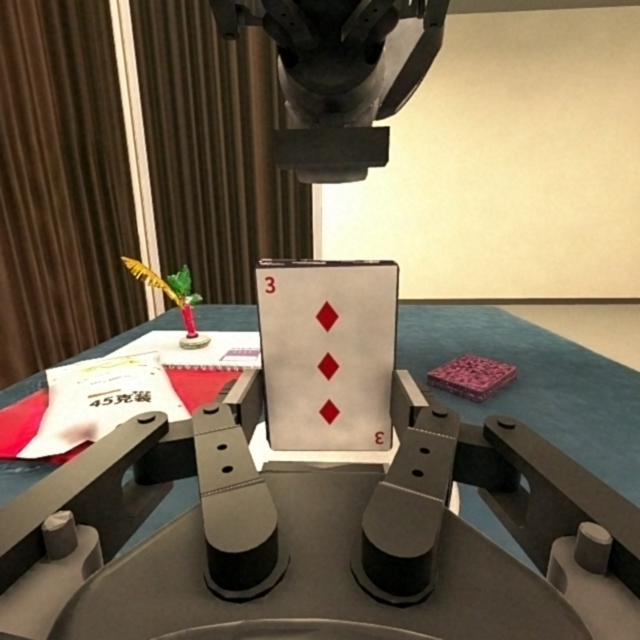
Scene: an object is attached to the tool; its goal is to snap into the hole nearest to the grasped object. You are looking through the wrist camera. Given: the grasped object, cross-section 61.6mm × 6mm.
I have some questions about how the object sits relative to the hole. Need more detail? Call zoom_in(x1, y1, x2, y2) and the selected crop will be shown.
zoom_in(160, 160, 540, 540)
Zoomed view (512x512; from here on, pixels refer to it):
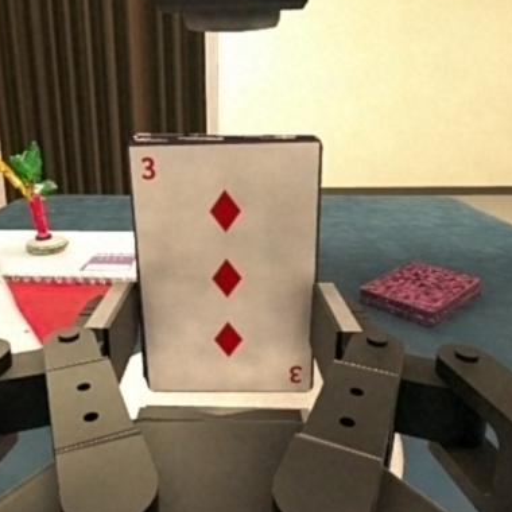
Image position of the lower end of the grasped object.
(227, 387)
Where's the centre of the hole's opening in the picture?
(228, 414)
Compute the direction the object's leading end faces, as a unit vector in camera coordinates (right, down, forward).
[0.02, 0.96, 0.29]
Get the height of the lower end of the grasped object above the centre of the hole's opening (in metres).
0.0143 m
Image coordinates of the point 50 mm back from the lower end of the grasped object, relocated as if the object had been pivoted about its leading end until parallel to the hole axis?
(226, 257)
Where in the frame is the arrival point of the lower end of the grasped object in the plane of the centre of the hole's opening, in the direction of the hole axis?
(227, 421)
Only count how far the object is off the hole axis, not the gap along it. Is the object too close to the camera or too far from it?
Too close
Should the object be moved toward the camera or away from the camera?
away from the camera
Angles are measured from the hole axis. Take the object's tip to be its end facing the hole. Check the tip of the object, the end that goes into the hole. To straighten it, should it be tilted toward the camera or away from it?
Toward the camera
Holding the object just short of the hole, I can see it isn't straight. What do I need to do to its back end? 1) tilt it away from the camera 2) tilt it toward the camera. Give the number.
1
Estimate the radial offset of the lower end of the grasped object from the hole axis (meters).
0.0036 m
